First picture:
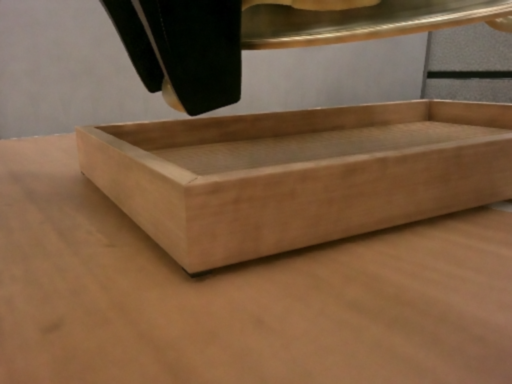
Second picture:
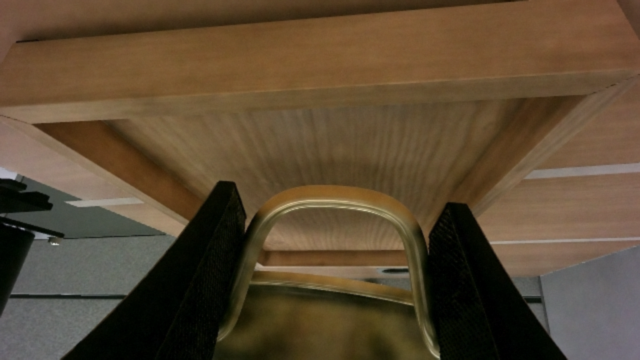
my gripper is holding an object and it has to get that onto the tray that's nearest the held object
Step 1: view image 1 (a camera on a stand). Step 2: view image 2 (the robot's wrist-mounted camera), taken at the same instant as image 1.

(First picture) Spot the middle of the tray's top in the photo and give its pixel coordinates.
(368, 119)
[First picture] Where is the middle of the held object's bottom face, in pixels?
(371, 67)
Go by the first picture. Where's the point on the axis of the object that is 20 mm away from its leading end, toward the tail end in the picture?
(368, 25)
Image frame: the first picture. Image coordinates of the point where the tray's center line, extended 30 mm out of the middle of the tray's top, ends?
(370, 58)
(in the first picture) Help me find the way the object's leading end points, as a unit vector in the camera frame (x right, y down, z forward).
[0.14, 0.91, 0.39]
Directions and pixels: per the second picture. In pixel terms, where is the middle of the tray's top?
(325, 234)
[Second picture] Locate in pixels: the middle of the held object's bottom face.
(327, 278)
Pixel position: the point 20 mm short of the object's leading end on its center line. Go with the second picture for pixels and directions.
(324, 315)
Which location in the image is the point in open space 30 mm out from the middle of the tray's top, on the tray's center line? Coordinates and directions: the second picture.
(325, 286)
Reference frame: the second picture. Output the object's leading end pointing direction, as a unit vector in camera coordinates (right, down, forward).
[0.11, -0.82, 0.56]
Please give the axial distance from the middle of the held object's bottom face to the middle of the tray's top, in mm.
25.7
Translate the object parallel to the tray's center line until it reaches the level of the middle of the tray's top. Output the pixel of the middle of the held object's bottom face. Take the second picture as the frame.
(328, 234)
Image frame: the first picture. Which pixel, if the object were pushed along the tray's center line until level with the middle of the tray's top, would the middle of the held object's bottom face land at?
(369, 119)
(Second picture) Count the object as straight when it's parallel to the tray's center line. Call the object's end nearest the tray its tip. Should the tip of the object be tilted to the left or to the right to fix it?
The tip should be tilted to the left.
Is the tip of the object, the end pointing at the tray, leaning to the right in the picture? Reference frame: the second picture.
Yes
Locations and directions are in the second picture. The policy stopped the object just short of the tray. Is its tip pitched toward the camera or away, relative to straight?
Its tip is pitched away from the camera.
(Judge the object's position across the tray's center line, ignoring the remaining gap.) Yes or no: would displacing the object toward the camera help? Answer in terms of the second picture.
Yes
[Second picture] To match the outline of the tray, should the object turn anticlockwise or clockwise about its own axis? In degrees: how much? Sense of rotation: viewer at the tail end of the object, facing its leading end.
8° anticlockwise
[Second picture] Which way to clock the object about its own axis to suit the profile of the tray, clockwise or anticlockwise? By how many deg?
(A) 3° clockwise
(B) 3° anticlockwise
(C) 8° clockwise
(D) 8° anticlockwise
D
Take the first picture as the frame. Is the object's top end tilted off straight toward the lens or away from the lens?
Toward the lens, 10 degrees.
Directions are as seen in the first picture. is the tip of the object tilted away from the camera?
yes
